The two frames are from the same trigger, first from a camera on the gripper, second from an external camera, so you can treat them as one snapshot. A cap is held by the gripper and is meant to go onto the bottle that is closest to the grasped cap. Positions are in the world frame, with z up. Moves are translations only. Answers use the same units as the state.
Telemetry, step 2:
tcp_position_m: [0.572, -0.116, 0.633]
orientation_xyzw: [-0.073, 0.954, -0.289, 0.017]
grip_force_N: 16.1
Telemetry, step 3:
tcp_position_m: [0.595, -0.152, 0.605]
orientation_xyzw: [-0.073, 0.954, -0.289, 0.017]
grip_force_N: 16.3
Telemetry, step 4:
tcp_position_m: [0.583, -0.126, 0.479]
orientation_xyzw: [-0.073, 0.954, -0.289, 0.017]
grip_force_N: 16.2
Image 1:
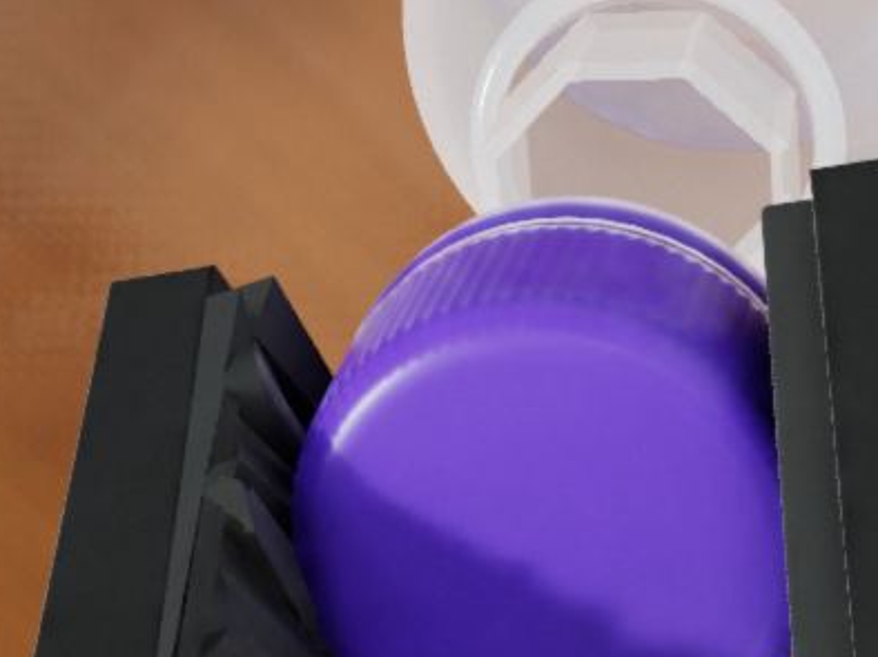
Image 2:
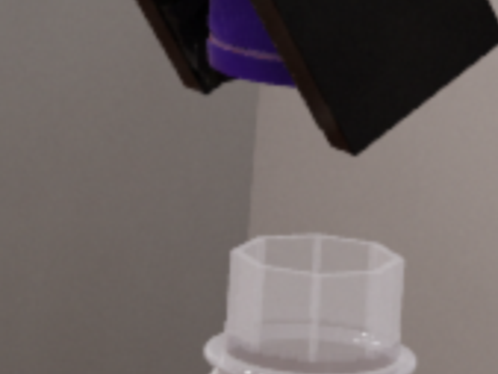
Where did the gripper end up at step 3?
[0.595, -0.152, 0.605]

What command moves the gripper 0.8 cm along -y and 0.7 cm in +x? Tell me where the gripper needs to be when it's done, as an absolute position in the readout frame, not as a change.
[0.590, -0.134, 0.479]

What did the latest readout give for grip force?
16.2 N
